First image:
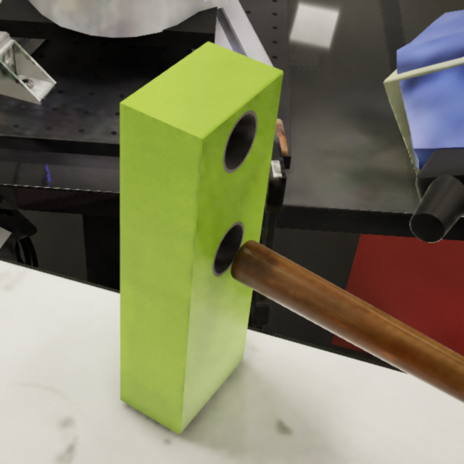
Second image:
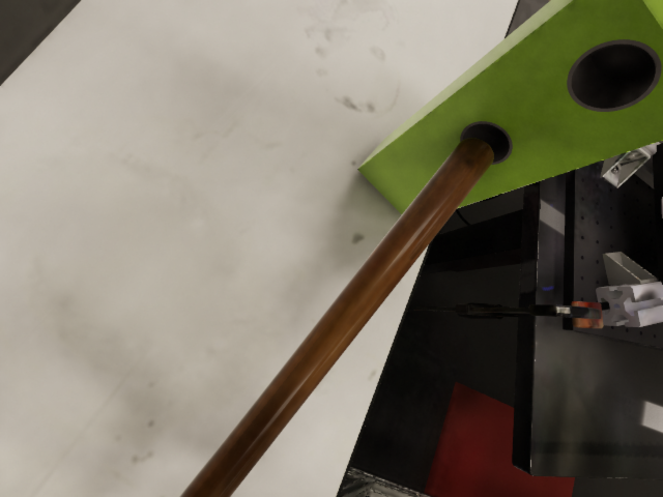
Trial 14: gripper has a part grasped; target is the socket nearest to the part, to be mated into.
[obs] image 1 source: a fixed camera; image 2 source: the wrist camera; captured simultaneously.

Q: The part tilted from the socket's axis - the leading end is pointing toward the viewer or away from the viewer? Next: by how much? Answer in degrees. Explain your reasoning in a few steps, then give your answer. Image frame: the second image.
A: Leading end at (477, 150)
50 mm back along its center line: (410, 234)
If it were straight, that would be at (416, 234)
The difference has a component of 3.7 px away from the viewer
At about 1.27 px/mm, that's 3.7 / 1.27 = 2.9 mm
Its rear end leans asin(2.9 / 50) = 3° that way, so its leading end points toward the viewer
Answer: Toward, 3°
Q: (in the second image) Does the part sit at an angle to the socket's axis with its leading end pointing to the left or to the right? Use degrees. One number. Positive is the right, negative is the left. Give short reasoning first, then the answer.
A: Leading end at (477, 150)
50 mm back along its center line: (410, 234)
If it were straight, that would be at (416, 234)
The difference has a component of 4.2 px to the left
At about 2.63 px/mm, that's 4.2 / 2.63 = 1.6 mm
Its rear end leans asin(1.6 / 50) = 2° that way, so its leading end points to the right
Answer: 2
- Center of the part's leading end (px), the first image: (239, 256)
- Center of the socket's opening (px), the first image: (228, 249)
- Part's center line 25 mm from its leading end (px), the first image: (295, 288)
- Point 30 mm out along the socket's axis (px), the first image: (297, 282)
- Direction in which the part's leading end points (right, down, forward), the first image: [-0.83, -0.46, 0.31]
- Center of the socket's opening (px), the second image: (485, 144)
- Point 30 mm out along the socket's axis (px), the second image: (450, 190)
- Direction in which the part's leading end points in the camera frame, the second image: [0.63, -0.73, 0.27]
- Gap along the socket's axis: 5.1 mm
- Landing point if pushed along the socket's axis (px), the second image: (483, 143)
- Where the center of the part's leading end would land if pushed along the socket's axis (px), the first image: (227, 251)
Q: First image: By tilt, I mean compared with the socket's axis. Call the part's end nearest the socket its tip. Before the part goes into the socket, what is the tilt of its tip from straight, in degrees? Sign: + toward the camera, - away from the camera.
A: +2°
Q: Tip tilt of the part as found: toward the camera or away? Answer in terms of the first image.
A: As found, the tip is tilted 2° toward the camera.
